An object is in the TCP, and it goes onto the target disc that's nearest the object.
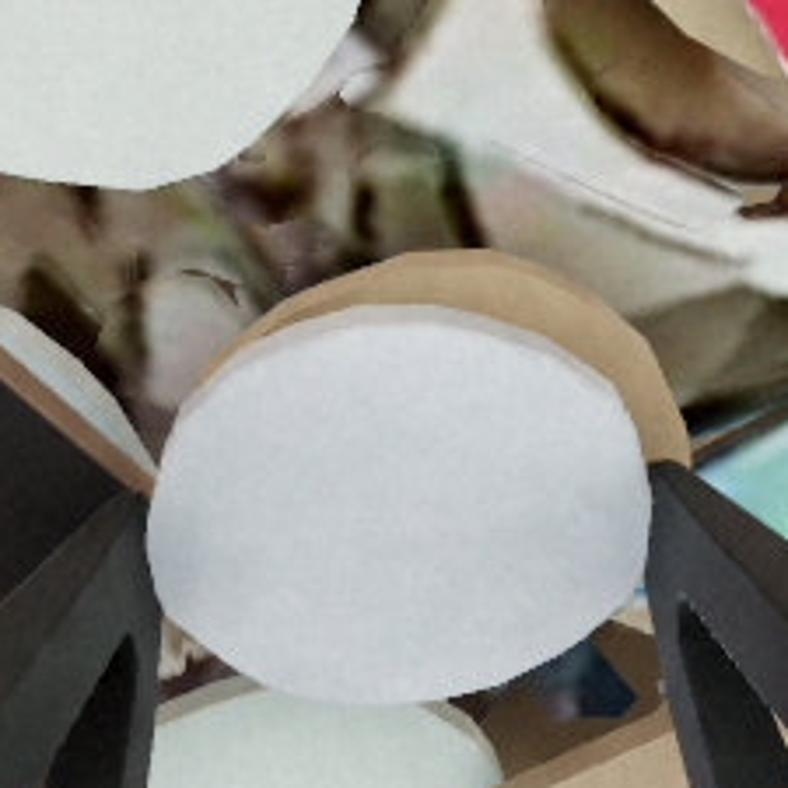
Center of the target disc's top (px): [428, 499]
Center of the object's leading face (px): [399, 519]
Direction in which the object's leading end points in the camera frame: [-0.05, -0.52, 0.85]
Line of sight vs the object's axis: 42 deg
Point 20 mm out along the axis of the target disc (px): [445, 638]
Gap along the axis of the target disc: 2.2 mm
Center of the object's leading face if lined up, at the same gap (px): [429, 512]
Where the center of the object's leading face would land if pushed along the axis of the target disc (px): [398, 506]
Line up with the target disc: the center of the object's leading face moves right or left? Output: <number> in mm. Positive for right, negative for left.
3.3
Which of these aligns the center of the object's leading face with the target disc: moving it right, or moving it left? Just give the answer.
Right
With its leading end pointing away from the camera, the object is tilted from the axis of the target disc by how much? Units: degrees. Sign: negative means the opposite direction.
0
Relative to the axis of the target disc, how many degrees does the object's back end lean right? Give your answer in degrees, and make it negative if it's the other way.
0
